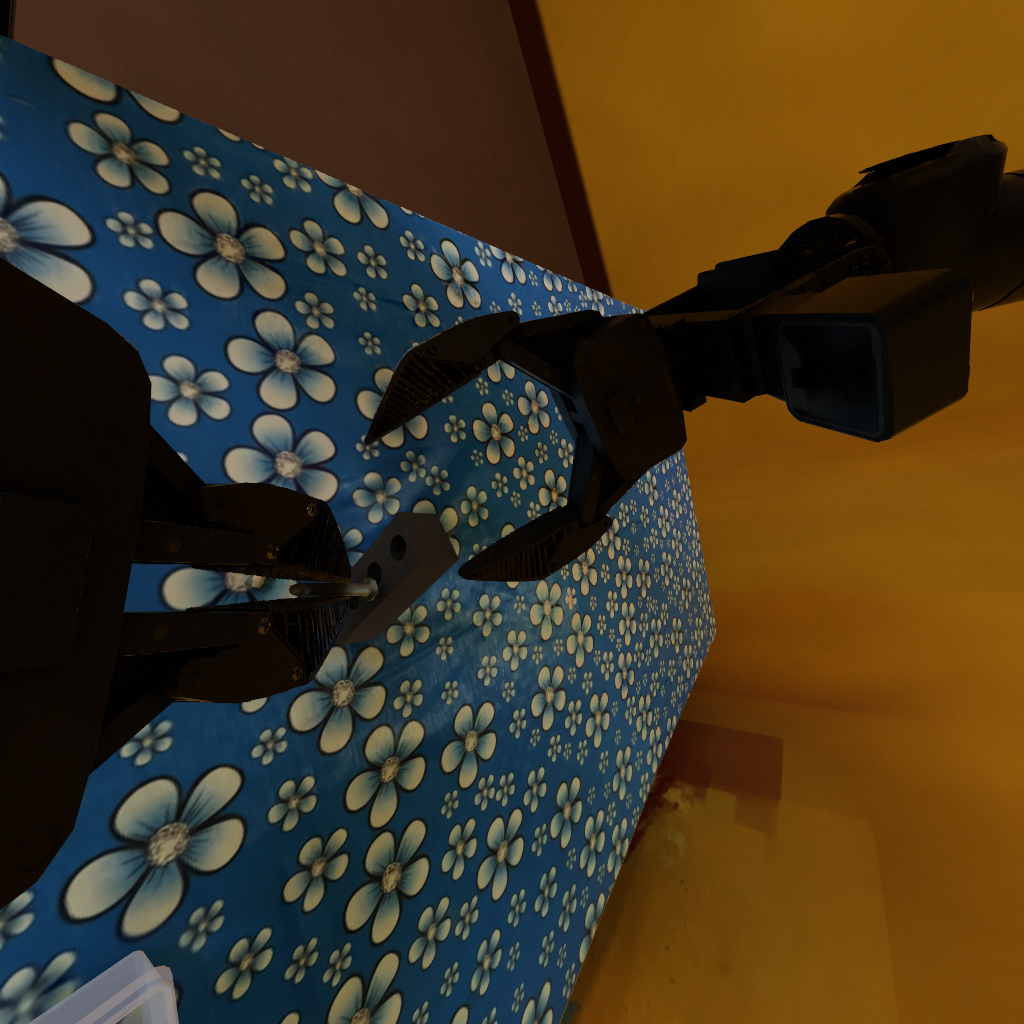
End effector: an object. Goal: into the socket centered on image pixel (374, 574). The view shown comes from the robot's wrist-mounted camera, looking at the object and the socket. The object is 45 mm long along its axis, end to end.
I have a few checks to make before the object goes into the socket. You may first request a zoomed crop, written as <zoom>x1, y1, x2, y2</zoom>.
<zoom>290, 510, 450, 670</zoom>
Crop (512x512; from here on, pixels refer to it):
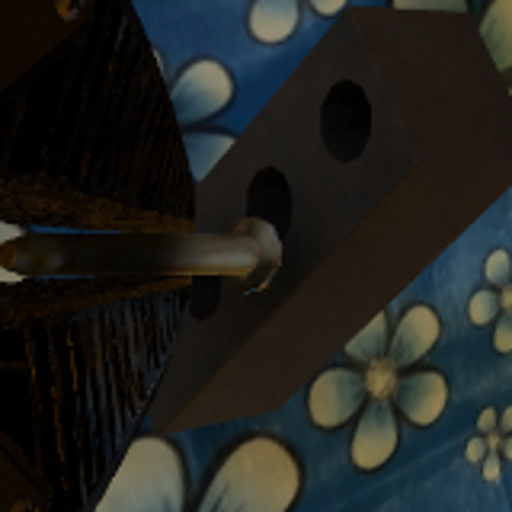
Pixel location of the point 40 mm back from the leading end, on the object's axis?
x=41, y=254
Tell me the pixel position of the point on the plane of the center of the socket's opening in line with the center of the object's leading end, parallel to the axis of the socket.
x=298, y=250
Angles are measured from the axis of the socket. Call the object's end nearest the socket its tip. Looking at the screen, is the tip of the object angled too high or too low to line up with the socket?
Too low
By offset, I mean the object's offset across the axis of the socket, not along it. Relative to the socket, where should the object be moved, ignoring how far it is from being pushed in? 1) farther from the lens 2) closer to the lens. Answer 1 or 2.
1
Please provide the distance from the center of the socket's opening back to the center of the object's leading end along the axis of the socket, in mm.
6.6 mm
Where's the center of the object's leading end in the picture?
x=262, y=254
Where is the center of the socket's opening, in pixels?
x=269, y=206
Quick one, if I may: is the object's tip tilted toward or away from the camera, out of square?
Away
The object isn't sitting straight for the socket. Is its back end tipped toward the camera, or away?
Toward
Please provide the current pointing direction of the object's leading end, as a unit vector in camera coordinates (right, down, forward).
[0.42, 0.16, 0.89]
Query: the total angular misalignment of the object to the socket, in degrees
14.6°
